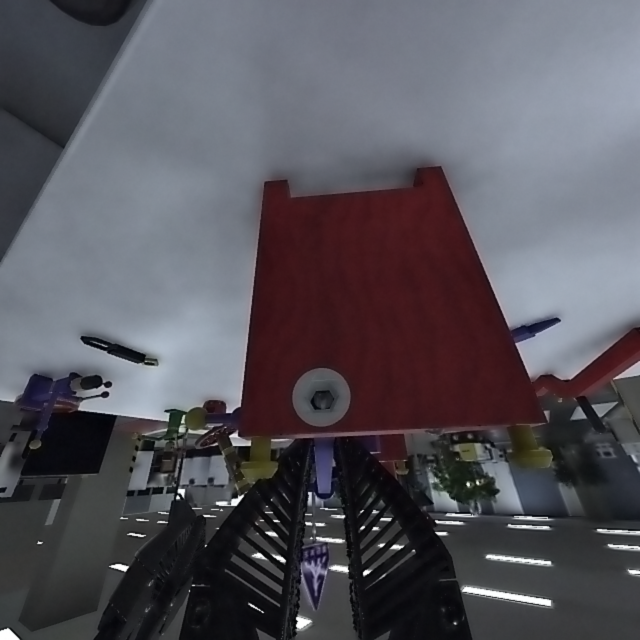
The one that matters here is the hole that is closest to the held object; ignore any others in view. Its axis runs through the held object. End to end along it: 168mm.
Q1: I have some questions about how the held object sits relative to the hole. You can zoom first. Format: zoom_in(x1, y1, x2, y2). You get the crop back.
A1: zoom_in(260, 320, 370, 430)
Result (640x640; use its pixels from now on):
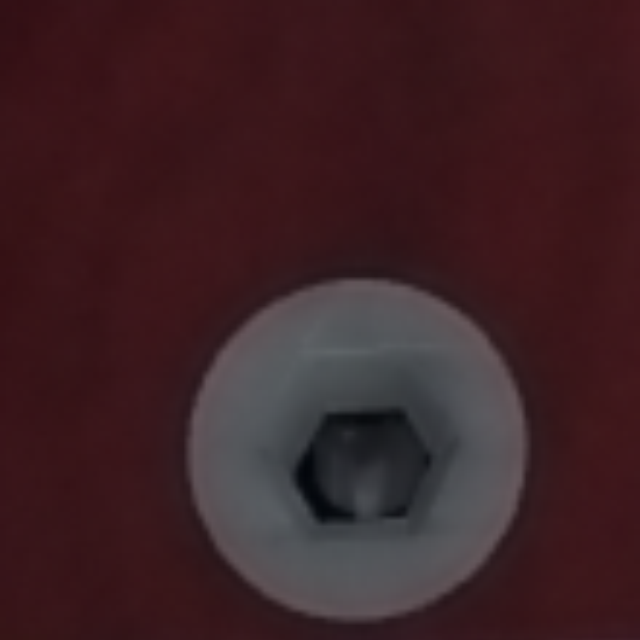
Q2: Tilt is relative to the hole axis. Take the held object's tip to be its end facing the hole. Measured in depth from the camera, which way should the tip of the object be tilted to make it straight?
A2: Toward the camera
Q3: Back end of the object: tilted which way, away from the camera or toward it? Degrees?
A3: Toward the camera, 10°
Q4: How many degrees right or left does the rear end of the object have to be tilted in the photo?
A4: 6° right.
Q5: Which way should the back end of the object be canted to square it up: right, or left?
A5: It should be canted right.
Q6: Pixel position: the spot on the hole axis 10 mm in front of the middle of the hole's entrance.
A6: (378, 525)
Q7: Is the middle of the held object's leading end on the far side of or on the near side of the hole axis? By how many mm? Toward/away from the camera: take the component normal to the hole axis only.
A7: 5 mm to the far side
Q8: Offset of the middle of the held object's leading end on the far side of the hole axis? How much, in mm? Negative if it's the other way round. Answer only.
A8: +5
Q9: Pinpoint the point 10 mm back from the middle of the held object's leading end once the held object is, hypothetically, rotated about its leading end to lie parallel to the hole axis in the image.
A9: (379, 444)
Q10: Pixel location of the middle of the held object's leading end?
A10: (368, 393)
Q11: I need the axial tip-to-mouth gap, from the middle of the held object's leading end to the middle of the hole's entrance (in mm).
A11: 1
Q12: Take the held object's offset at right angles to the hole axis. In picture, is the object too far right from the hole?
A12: Yes
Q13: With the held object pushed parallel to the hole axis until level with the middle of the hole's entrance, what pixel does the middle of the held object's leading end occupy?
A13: (367, 386)
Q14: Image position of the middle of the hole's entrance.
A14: (367, 481)
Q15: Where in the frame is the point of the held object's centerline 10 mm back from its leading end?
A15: (369, 479)
